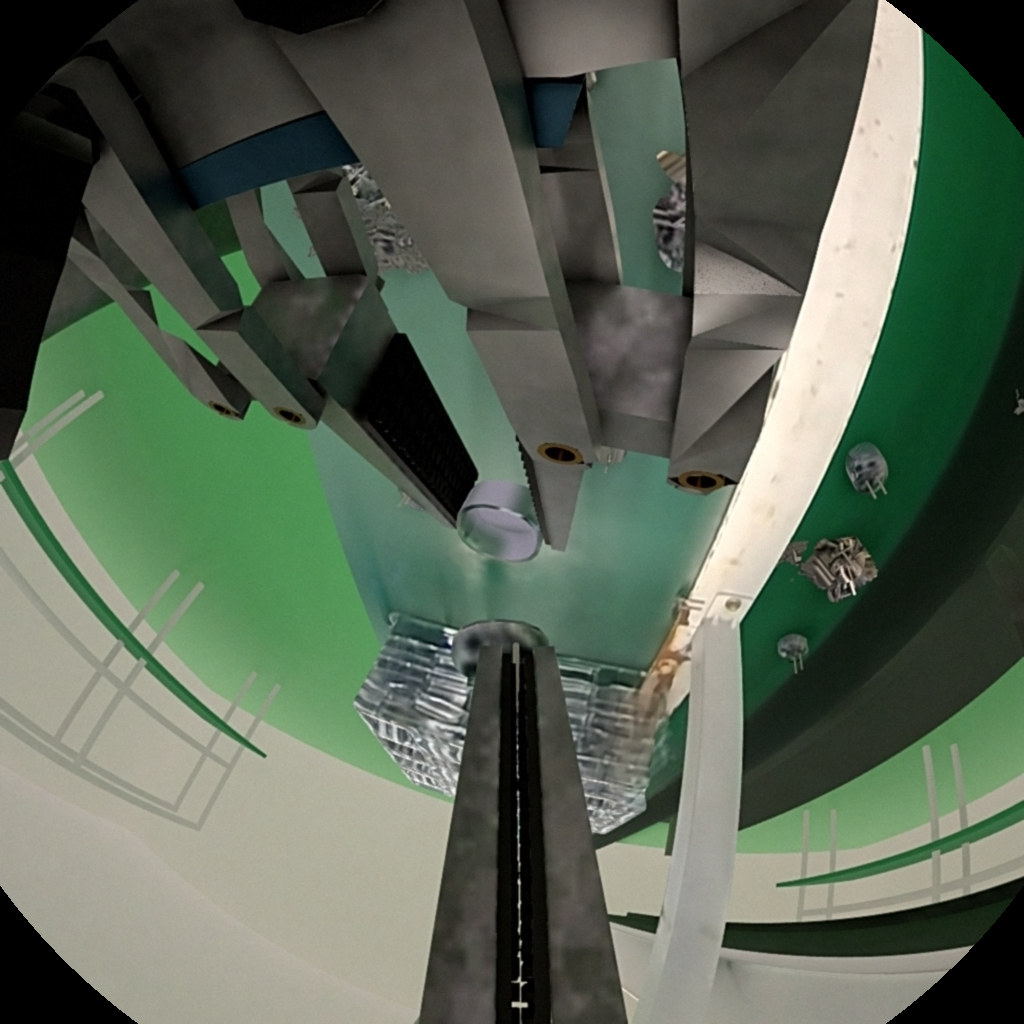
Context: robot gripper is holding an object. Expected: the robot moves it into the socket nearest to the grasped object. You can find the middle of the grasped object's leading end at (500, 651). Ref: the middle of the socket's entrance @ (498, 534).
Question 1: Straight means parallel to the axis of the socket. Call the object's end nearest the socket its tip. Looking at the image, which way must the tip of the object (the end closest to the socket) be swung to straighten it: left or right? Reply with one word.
right

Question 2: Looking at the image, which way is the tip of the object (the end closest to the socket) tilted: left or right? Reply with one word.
left

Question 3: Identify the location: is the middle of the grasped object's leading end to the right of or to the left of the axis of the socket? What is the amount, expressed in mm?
12 mm right

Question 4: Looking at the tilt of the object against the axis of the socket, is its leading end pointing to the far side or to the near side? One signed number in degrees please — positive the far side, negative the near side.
22.7

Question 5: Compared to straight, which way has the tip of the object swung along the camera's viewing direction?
Away from the camera

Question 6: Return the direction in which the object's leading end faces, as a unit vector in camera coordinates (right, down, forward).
[0.00, -0.38, 0.93]

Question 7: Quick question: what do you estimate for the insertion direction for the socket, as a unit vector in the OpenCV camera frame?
[0.27, -0.63, 0.72]

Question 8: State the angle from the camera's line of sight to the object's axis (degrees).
40.6

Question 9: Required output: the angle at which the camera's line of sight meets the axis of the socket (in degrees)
47.0

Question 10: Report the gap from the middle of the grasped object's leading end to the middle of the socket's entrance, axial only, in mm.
39

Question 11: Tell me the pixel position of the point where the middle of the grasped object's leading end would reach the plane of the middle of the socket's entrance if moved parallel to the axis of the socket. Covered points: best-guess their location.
(538, 543)
